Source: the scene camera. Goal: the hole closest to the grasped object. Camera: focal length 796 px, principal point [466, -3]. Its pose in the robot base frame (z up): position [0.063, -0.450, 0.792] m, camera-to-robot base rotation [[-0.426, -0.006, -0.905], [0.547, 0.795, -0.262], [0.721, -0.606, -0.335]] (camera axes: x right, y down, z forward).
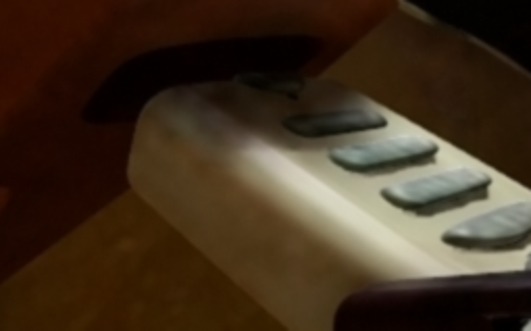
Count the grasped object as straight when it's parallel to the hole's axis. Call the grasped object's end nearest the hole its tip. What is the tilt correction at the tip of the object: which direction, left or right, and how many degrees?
Right, 19°

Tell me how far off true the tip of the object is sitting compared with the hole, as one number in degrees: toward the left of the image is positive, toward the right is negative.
19°

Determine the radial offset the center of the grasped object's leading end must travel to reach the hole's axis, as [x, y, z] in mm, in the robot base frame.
[0.1, 0.0, 0.8]

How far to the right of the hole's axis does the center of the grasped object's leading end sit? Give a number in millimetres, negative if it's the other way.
-0.6

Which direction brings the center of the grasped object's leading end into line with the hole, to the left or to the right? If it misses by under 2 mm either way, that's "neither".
neither

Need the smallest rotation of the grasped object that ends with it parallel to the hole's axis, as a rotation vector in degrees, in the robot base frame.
[-29, 0, 4]

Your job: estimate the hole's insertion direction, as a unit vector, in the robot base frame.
[0.00, -1.00, 0.00]

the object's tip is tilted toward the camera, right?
no

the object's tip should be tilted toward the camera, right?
yes

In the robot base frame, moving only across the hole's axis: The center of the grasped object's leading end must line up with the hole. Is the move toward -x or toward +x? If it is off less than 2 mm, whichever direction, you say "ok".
ok

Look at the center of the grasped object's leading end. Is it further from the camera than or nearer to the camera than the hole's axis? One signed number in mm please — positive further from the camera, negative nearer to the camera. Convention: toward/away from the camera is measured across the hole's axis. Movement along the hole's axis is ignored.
0.6

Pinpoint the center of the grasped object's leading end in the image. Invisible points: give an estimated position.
[239, 125]

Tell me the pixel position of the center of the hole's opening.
[216, 77]

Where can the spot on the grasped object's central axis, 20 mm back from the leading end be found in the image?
[321, 183]

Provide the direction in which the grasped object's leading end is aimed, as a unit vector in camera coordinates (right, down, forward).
[-0.80, -0.40, 0.45]

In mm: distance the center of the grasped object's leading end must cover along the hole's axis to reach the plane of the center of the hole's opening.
9.8 mm

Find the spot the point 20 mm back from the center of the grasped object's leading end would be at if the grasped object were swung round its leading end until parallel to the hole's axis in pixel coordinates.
[295, 225]

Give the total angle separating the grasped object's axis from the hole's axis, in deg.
29
